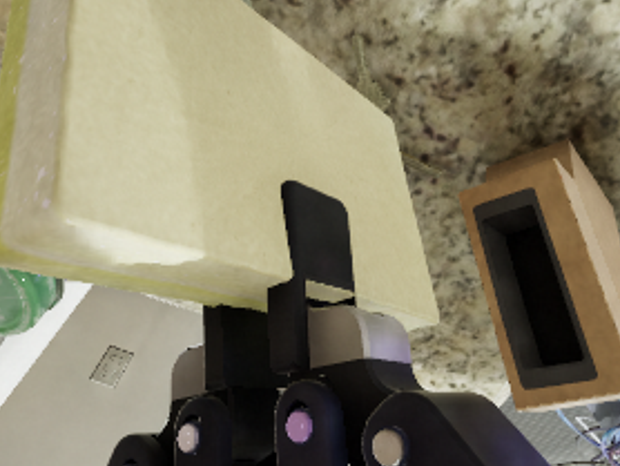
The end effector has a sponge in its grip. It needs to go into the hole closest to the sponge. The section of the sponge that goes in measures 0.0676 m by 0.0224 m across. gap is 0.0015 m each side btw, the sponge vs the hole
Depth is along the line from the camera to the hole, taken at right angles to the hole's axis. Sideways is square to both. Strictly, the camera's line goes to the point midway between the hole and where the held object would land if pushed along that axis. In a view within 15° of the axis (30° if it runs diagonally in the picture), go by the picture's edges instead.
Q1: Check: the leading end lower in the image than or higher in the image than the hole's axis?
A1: Lower
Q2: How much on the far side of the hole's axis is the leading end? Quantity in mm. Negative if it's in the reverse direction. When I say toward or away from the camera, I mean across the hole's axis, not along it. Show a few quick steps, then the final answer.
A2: Leading end at [384, 224], hole at [528, 284]
Gap along the axis ≈ 116.2 mm
Pushed straight in, it lands at [509, 285]
Its miss has a component of 15.7 px to the far side
Scale that way ≈ 2.29 px/mm
Offset = 15.7 / 2.29 = 6.9 mm
Final answer: 6.9
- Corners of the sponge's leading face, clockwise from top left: [338, 146], [393, 119], [443, 322], [374, 341]
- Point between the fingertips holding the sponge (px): [274, 210]
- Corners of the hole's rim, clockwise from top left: [480, 220], [532, 202], [584, 359], [523, 371]
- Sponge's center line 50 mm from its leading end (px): [283, 173]
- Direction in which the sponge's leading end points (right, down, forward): [0.60, 0.32, 0.73]
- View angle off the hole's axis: 19 degrees
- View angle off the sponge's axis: 33 degrees
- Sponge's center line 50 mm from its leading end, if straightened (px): [284, 175]
